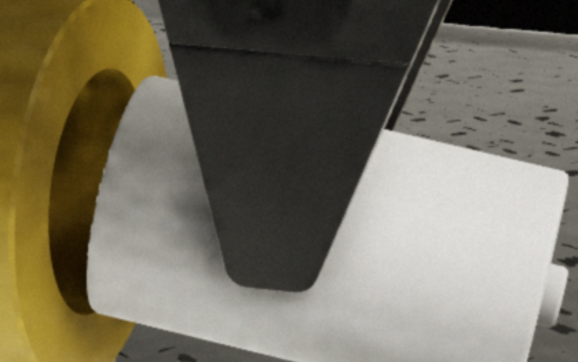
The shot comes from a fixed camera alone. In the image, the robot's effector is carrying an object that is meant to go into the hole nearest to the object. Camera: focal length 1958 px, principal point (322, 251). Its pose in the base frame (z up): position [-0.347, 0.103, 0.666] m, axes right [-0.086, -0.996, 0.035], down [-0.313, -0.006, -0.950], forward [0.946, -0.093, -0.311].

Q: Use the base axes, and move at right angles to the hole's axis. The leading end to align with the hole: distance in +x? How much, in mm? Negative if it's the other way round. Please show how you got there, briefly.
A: Move down in the image ≈ 0.2 mm, along [-0.28, 0.12, -0.95]
Move away from the camera ≈ 2.9 mm, along [0.88, -0.36, -0.31]
x: 0.2 × -0.28 + 2.9 × 0.88 = 2.5 mm
Answer: 2.5

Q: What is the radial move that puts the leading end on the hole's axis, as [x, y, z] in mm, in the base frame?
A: [2.5, -1.0, -1.1]

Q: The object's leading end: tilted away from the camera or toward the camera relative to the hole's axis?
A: Toward

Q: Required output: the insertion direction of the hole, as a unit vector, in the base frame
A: [0.38, 0.93, 0.00]

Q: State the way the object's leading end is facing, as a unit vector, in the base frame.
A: [0.24, 0.96, 0.16]

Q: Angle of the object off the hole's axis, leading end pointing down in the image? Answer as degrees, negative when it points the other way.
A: -6

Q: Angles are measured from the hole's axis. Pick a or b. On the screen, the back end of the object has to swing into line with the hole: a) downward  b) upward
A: b

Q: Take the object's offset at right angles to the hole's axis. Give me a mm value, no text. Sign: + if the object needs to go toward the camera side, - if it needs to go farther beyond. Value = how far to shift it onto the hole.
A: -2.9

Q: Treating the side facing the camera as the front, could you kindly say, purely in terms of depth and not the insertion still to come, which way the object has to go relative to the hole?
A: Toward the back

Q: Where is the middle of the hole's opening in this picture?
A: (100, 192)

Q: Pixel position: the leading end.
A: (119, 192)

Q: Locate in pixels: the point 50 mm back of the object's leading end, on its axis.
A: (478, 279)

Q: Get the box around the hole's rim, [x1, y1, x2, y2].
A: [48, 68, 146, 315]

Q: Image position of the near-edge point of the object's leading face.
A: (93, 192)

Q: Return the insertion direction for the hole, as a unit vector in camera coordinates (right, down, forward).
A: [-0.95, -0.12, 0.27]

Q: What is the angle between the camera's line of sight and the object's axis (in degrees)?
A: 79°

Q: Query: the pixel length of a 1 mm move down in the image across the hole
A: 7.3

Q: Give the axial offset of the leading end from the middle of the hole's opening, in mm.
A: 4.0 mm

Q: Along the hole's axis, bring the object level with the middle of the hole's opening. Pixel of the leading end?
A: (92, 189)
